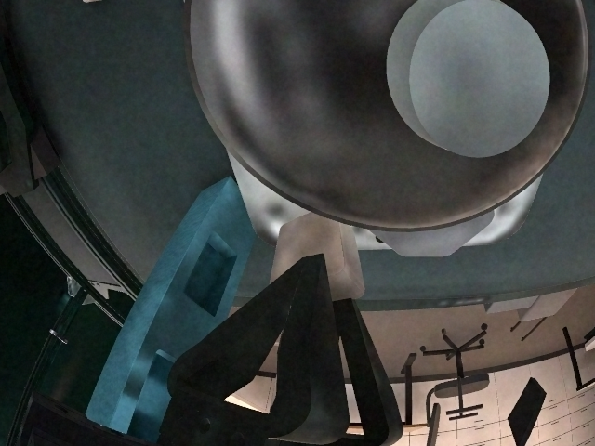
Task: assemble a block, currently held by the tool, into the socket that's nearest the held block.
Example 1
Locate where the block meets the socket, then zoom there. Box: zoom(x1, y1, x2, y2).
zoom(100, 136, 410, 446)
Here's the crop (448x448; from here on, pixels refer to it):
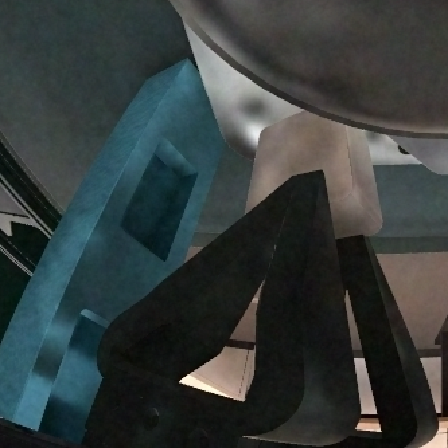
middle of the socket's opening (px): [163, 196]
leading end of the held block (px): [268, 188]
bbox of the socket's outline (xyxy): [118, 135, 199, 262]
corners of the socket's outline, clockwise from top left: [162, 135], [199, 172], [165, 262], [118, 226]
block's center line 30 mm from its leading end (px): [345, 162]
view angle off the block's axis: 59°
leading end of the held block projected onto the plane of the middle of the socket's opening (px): [188, 207]
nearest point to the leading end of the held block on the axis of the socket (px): [244, 174]
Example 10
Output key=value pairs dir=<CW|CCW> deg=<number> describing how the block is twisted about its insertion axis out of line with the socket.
dir=CCW deg=2
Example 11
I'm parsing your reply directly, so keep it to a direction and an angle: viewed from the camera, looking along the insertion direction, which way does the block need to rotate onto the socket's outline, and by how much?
clockwise 2°
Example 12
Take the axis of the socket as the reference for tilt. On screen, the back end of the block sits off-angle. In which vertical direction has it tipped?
Up
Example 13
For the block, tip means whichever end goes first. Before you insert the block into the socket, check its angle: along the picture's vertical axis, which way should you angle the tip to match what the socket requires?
Up
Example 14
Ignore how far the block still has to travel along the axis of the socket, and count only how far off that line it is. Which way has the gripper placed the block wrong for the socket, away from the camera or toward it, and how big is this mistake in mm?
Away from the camera, 12.4 mm.
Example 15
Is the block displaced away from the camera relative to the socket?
Yes
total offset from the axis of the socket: 14.0 mm
